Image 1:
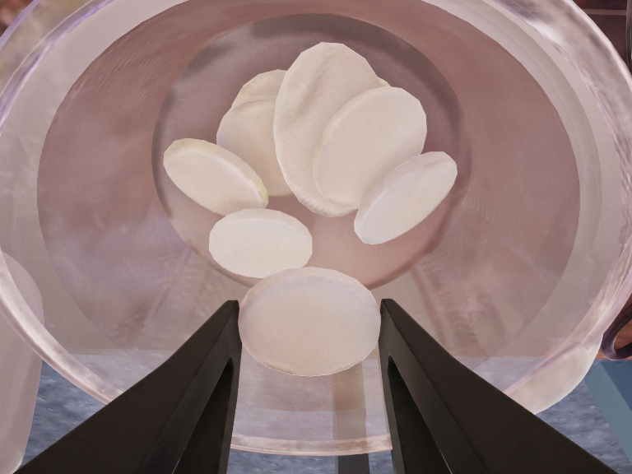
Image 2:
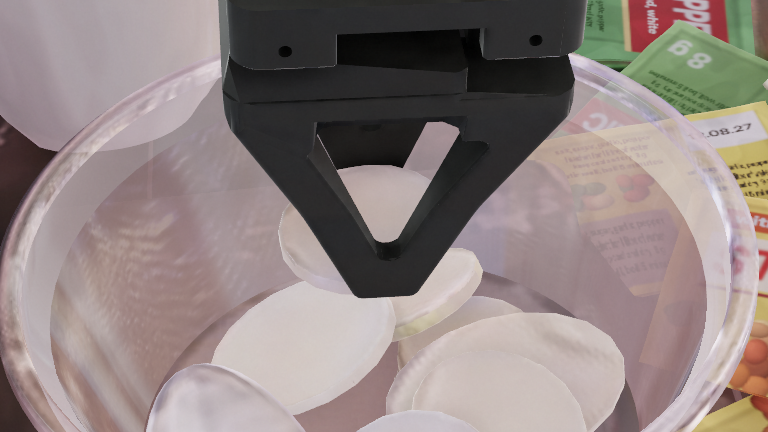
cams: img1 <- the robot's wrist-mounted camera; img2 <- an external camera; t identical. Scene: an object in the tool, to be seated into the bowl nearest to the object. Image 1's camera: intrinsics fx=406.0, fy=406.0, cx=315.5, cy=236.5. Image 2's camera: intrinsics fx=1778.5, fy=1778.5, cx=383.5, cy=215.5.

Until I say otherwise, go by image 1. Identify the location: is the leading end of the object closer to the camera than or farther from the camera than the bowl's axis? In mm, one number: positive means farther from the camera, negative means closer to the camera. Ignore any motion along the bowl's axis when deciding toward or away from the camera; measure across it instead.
1
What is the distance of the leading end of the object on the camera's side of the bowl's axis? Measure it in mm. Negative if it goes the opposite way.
-1
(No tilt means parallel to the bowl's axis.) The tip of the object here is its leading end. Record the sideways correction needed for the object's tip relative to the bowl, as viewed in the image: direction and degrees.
Right, 3°
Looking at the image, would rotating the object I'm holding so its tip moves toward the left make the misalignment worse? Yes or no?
Yes
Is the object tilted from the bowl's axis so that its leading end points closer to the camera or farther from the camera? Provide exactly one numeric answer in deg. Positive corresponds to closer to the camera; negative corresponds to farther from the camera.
0
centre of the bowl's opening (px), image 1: (307, 309)
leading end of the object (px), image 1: (309, 319)
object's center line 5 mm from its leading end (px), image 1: (310, 333)
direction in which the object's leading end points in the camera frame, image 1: [-0.05, -0.60, 0.80]
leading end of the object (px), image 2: (367, 236)
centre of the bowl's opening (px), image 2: (373, 240)
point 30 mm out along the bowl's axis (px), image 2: (365, 142)
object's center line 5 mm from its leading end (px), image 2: (365, 220)
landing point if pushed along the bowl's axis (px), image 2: (367, 243)
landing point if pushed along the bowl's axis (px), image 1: (310, 312)
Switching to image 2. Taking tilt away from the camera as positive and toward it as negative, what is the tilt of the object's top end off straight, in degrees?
-3°
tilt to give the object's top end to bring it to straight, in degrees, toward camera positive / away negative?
-3°
